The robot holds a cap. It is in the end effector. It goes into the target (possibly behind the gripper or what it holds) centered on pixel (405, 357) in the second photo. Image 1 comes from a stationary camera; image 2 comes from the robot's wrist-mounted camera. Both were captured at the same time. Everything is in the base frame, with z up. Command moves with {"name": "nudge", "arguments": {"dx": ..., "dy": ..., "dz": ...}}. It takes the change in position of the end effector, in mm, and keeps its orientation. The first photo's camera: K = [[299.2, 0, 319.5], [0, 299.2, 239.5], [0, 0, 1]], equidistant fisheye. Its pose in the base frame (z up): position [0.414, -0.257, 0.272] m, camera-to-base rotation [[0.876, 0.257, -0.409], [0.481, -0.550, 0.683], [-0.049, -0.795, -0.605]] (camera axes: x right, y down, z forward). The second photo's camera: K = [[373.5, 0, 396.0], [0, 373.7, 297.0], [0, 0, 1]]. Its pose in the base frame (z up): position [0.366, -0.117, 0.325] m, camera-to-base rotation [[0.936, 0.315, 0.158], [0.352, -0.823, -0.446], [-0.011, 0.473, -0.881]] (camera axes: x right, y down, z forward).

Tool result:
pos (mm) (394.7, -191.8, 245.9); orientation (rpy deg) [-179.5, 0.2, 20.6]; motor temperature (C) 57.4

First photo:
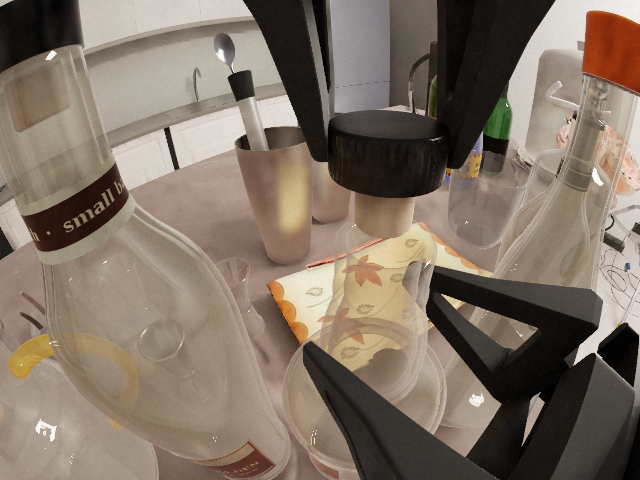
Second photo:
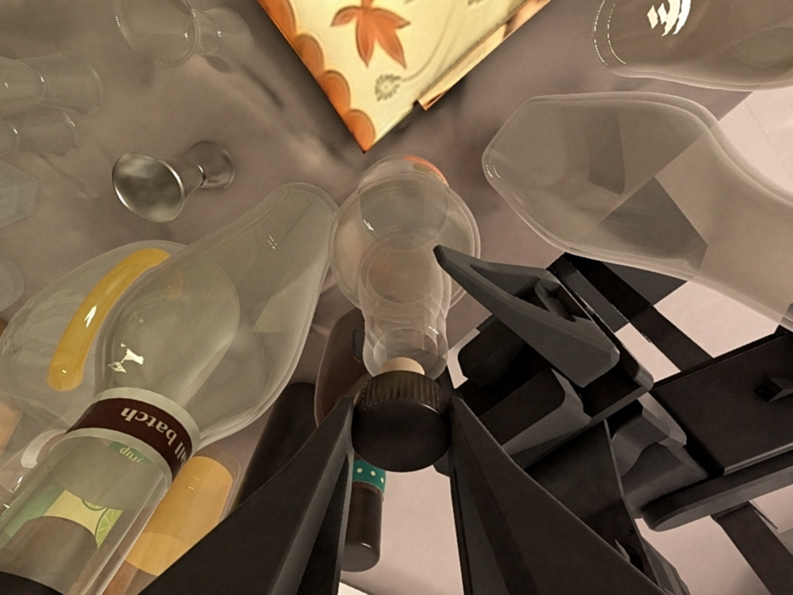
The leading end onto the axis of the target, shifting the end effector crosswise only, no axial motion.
{"name": "nudge", "arguments": {"dx": 0.8, "dy": 2.2, "dz": 0.0}}
